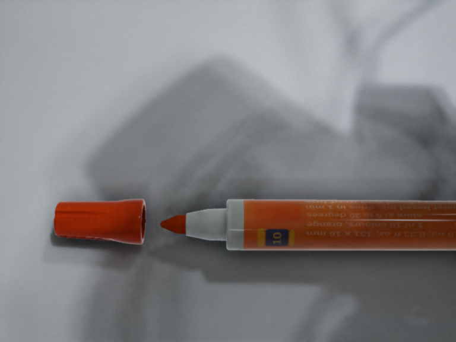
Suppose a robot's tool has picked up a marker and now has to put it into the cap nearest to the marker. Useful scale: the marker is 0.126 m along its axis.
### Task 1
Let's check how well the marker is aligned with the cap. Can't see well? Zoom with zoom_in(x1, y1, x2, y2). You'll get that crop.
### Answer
zoom_in(120, 170, 250, 300)
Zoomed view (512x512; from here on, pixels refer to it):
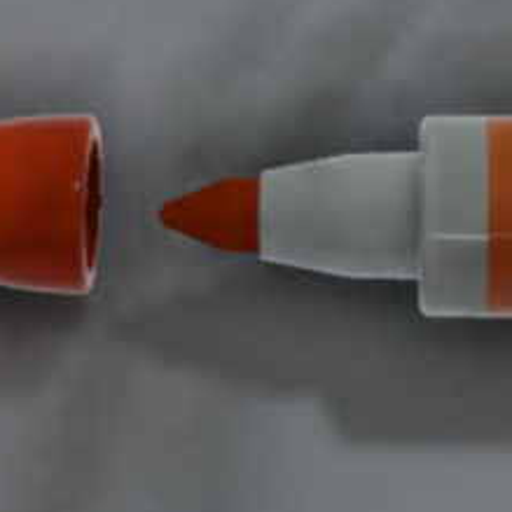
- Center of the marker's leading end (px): (157, 214)
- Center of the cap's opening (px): (92, 204)
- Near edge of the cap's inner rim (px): (85, 204)
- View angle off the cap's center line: 84 degrees
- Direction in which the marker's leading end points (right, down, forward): [-1.00, 0.00, 0.00]
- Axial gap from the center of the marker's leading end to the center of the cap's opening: 5.5 mm
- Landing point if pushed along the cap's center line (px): (89, 212)
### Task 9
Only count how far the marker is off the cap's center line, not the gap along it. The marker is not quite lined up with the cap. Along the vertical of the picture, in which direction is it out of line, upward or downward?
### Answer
Downward
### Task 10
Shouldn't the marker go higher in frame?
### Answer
Yes
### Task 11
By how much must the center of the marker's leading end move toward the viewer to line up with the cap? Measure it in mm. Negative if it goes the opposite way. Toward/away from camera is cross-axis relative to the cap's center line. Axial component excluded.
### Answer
-1.8
